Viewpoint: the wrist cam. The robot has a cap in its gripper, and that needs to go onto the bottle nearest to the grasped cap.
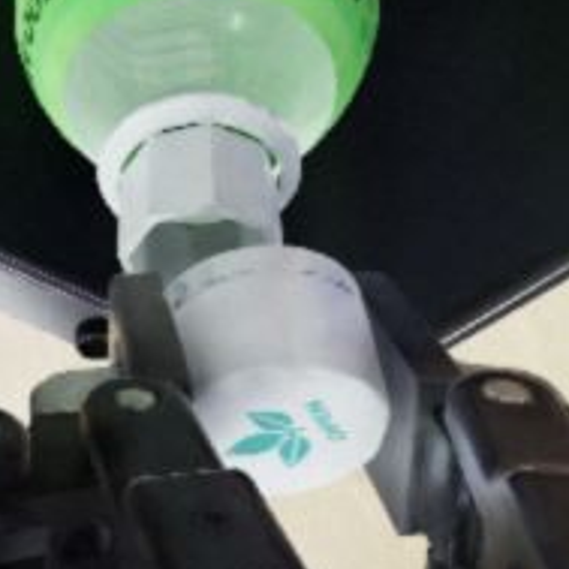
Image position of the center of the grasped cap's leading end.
[254, 316]
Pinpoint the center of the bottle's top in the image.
[201, 262]
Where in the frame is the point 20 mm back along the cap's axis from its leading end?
[277, 432]
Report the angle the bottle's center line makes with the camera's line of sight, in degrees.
48°
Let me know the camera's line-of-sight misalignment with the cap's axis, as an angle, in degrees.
50°
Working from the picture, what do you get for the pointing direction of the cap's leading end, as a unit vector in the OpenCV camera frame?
[-0.02, -0.71, 0.70]
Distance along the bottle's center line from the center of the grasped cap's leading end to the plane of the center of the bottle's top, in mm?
9 mm
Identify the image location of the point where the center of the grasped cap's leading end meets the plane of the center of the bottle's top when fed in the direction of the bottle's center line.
[251, 268]
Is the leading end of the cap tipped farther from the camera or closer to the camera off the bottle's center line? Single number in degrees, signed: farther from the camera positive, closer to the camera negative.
1
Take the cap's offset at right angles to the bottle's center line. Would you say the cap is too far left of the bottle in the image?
No
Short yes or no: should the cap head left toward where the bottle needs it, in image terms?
Yes
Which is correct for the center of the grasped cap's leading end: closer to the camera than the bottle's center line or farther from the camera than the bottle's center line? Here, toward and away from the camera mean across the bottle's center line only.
farther
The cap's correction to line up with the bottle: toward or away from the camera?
Toward
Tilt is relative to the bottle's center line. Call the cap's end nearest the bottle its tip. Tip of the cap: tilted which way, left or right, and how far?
5° to the left
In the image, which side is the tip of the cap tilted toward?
Left
